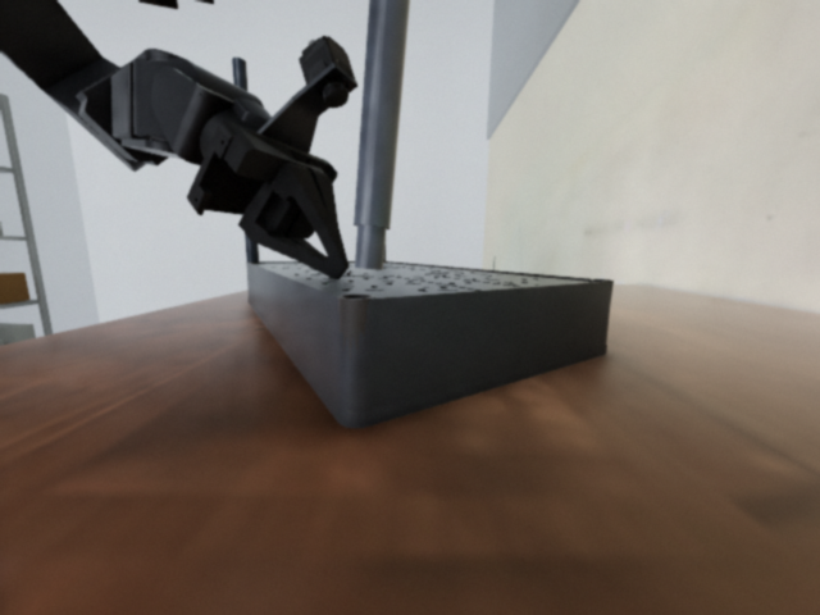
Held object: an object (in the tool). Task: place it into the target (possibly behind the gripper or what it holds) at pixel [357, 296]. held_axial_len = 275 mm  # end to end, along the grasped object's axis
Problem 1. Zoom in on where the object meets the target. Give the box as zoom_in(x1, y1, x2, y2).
zoom_in(250, 170, 430, 350)
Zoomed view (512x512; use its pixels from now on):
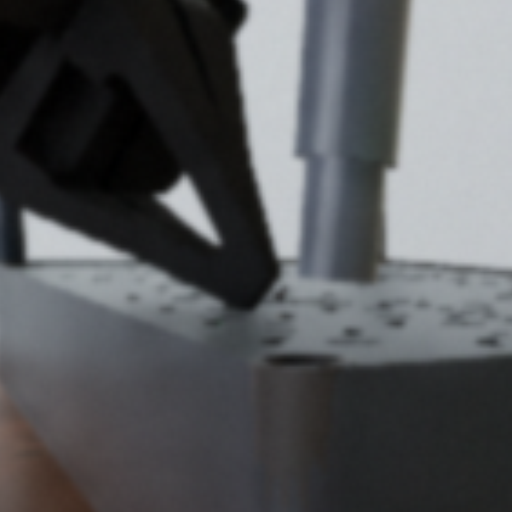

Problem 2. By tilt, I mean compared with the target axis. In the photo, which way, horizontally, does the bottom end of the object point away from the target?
Left

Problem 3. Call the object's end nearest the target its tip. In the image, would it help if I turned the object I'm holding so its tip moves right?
Yes

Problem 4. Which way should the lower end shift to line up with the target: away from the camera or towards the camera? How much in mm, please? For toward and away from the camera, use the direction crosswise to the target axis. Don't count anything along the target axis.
Hard to tell from this view: somewhere between 14.0 mm towards and 3.0 mm away. I'd look again from closer, or from another side.

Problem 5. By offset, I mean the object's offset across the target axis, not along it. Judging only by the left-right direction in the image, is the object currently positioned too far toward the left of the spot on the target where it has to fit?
No

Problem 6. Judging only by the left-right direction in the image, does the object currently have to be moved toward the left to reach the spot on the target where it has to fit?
Yes

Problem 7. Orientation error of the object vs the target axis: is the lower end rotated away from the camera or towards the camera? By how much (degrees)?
1° towards

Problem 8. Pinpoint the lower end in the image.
(336, 279)

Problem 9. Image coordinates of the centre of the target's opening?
(303, 359)

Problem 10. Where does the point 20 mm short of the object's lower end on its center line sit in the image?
(347, 148)

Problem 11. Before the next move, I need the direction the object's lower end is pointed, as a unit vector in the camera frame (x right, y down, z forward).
[-0.10, 0.98, 0.15]

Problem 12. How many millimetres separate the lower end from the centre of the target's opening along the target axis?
12.4 mm

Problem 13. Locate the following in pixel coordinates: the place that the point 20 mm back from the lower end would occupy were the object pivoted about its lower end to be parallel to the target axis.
(336, 147)

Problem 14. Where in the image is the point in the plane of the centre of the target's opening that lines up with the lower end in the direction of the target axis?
(337, 358)
